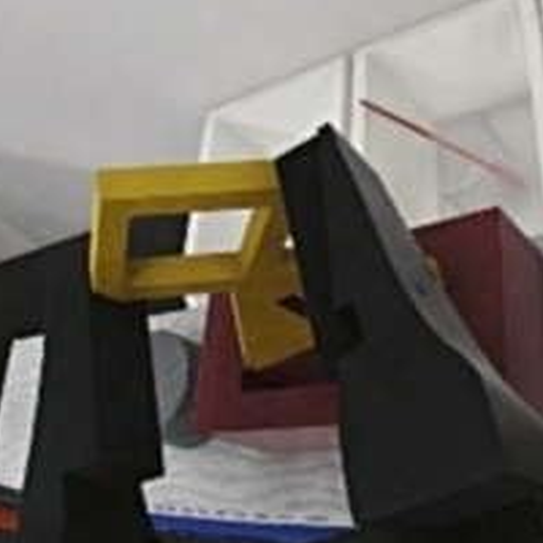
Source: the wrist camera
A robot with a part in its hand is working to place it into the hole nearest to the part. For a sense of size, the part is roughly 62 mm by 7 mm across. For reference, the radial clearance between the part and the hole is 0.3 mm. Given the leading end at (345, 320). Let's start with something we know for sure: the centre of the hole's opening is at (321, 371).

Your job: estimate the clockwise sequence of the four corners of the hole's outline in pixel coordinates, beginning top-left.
(241, 369), (418, 344), (417, 372), (239, 393)
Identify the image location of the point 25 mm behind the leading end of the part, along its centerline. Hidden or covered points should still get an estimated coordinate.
(302, 297)
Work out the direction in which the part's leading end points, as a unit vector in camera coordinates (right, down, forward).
[0.55, 0.36, 0.75]
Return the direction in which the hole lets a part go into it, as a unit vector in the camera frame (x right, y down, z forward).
[0.66, 0.41, 0.64]
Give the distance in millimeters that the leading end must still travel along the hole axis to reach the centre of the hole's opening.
4.6 mm
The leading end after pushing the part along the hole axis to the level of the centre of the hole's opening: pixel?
(354, 325)
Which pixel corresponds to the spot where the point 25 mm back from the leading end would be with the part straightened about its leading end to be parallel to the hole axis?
(291, 292)
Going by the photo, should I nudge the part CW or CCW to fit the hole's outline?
Nudge it 17° CW.
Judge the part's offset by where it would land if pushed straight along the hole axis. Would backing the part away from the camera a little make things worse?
No
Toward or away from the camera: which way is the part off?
Toward the camera
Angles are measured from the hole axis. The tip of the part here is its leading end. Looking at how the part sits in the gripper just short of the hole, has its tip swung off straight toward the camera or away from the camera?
Its tip has swung 9° away from the camera.
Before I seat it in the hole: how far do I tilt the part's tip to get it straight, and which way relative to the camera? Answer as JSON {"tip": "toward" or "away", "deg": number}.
{"tip": "toward", "deg": 9}
